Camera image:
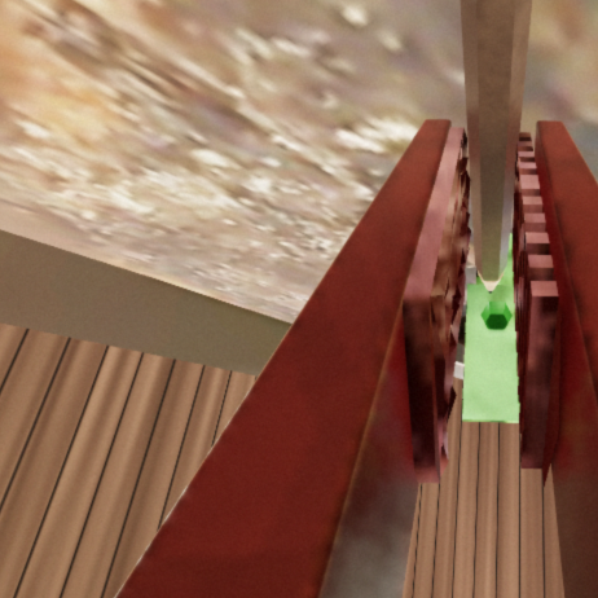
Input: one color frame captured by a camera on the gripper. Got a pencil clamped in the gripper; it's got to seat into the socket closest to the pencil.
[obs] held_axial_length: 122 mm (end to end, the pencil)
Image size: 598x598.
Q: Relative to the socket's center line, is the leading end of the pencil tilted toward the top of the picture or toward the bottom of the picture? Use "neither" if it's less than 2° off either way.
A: Down

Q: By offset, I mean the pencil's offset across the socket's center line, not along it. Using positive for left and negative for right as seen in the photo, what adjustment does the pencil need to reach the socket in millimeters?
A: -1.6 mm

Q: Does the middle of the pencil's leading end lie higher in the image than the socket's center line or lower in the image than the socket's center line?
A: Higher

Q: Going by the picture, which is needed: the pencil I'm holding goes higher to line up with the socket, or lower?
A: lower

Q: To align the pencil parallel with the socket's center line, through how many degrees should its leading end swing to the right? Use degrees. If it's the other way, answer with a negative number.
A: 1

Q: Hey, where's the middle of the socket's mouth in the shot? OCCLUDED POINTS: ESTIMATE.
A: [496, 315]

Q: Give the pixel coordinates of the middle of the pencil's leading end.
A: [490, 292]

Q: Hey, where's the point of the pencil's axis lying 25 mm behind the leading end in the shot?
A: [491, 254]

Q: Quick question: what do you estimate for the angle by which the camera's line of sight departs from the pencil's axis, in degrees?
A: 19

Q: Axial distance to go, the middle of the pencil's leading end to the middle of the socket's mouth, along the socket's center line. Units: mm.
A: Hard to tell when looking along the axis: probably 0 to 3 mm. A side view would settle it.

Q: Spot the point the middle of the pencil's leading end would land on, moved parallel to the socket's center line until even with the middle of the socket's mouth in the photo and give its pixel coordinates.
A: [490, 293]

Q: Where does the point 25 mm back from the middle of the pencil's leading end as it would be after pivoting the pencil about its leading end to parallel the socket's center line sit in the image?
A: [488, 273]

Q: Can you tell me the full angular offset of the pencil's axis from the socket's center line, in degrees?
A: 10

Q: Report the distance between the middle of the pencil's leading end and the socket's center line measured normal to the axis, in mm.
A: 6.0
